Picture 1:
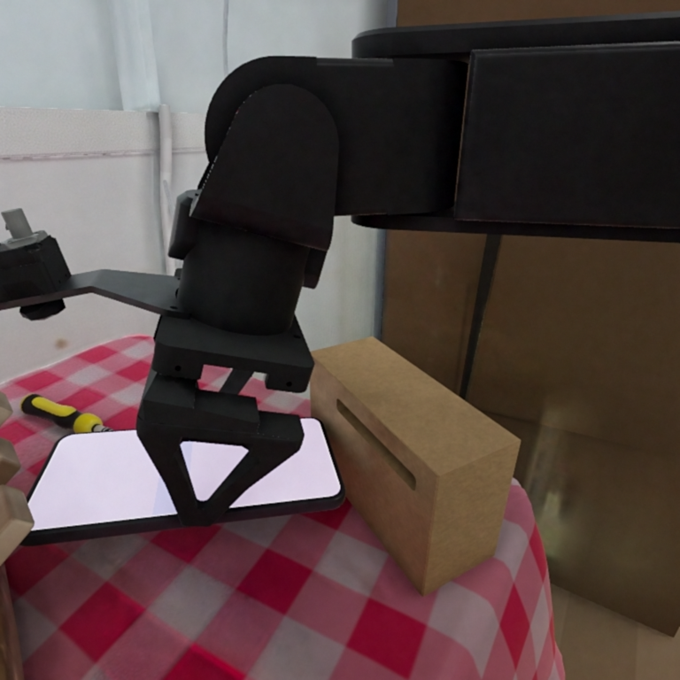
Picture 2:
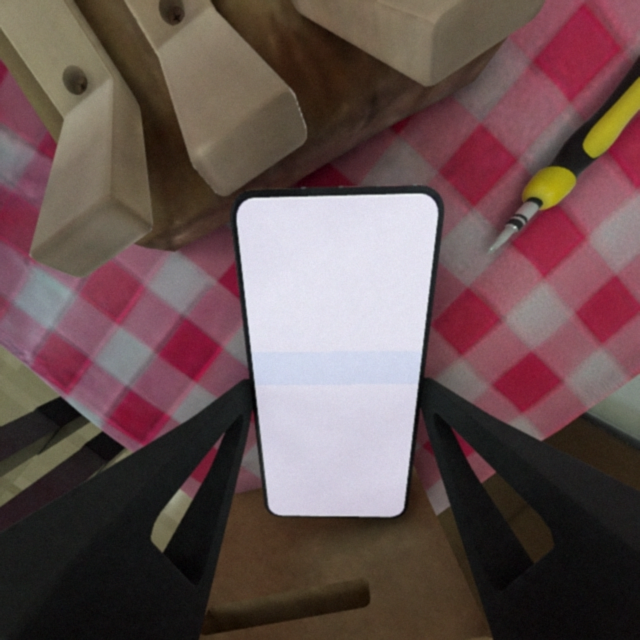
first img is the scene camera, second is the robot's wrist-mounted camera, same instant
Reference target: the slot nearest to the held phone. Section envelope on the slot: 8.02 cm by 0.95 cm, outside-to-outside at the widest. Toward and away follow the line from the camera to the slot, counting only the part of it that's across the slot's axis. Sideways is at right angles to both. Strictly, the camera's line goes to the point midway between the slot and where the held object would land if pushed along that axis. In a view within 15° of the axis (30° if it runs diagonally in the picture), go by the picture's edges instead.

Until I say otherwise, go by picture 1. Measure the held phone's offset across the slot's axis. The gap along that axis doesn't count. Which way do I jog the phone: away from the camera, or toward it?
toward
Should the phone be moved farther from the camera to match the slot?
No
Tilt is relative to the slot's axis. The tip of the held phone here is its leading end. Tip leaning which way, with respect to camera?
Toward the camera.
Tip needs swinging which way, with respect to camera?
Away from the camera.
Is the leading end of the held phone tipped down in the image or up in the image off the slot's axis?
down
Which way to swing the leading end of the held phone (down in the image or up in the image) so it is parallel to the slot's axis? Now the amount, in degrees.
14 degrees up
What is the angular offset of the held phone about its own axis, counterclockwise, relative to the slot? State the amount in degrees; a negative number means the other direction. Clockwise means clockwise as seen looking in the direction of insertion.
-1
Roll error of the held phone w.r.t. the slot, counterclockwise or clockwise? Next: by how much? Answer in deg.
1 degree clockwise
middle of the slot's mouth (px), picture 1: [371, 439]
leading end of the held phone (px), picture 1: [333, 456]
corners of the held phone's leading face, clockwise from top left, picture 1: [323, 419], [348, 492], [346, 502], [322, 428]
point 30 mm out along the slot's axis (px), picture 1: [323, 456]
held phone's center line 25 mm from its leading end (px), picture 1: [294, 460]
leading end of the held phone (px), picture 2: [335, 512]
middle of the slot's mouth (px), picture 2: [284, 606]
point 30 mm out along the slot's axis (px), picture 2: [262, 557]
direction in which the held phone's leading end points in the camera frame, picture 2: [0.02, 0.96, 0.28]
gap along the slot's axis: 9 mm
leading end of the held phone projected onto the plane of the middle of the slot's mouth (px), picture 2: [339, 523]
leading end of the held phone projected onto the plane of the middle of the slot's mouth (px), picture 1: [345, 452]
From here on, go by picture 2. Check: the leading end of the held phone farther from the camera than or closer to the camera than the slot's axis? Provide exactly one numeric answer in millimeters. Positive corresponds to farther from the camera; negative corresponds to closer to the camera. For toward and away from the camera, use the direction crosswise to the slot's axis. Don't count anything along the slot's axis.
14
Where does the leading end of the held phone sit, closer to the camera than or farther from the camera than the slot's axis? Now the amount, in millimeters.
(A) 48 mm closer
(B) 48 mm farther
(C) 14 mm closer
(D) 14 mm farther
D
